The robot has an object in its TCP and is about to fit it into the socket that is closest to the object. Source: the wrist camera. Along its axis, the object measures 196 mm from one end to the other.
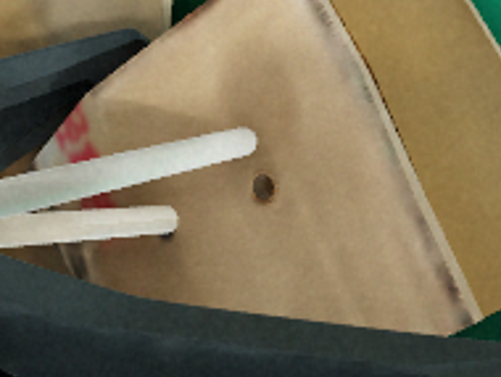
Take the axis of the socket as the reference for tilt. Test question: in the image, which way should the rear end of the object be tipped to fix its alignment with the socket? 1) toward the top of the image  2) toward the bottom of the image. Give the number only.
1
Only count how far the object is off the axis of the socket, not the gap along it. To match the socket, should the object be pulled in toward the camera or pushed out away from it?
Pulled in
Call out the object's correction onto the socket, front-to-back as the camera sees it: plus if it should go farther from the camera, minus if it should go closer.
-1.8 mm
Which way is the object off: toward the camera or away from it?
Away from the camera, 1.8 mm.
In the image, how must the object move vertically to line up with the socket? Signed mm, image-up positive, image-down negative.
-8.4 mm
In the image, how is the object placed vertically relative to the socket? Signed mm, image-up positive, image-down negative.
+8.4 mm
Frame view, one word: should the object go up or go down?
down
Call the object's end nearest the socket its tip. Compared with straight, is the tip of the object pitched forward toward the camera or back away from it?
The tip is pitched back away from the camera.
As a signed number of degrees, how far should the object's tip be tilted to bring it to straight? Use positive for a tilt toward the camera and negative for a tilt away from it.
+5°
